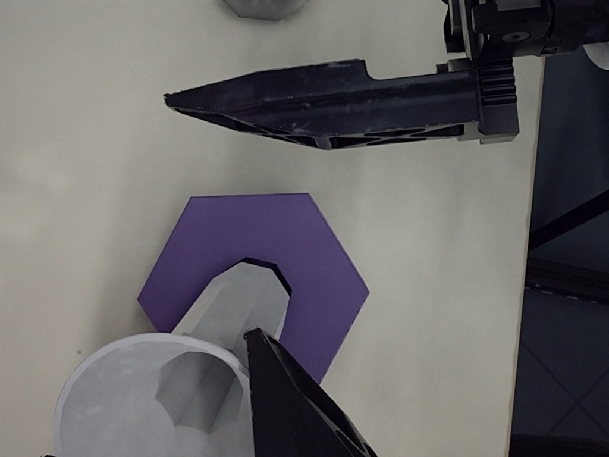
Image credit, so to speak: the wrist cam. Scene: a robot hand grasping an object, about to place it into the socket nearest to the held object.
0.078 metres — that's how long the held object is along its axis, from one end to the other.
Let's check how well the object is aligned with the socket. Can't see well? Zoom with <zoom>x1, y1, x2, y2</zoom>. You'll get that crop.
<zoom>120, 200, 360, 440</zoom>
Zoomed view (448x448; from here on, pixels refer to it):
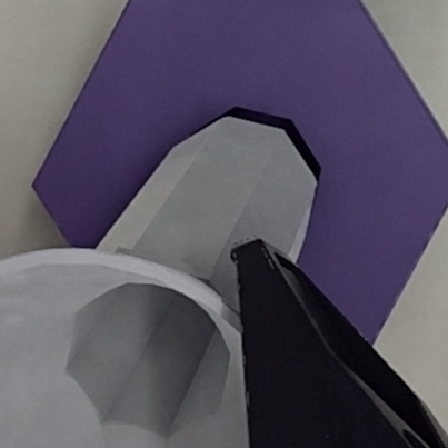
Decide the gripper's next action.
Swing the object's back end 5.1° right and 11.5° toward the top of the picture, pivoting on its leading end. Move the object 1.2 mm left and 1.9 mm toward the bottom of the picture. Then push it straight in.
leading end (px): (244, 184)
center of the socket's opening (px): (247, 179)
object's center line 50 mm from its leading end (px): (164, 330)
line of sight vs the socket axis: 10.0°
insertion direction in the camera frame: [0.02, -0.05, 1.00]
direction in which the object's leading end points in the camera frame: [0.11, -0.24, 0.96]
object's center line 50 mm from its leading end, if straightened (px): (199, 248)
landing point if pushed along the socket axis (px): (254, 168)
